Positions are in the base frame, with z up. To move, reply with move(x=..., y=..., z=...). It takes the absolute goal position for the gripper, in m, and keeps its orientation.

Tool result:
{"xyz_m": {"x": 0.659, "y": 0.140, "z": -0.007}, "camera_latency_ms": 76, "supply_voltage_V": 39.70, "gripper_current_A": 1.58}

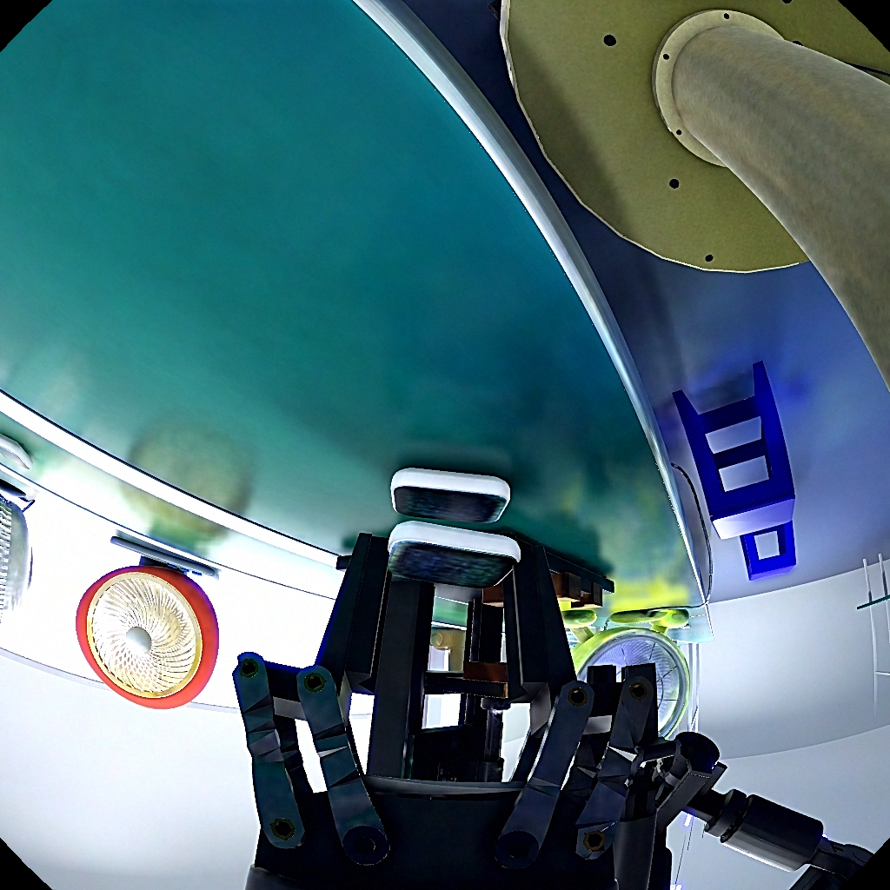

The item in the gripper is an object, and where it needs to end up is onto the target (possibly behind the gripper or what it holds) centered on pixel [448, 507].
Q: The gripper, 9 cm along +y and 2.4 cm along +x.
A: move(x=0.683, y=0.230, z=-0.007)
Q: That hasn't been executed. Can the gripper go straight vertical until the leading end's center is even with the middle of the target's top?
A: move(x=0.659, y=0.140, z=-0.024)
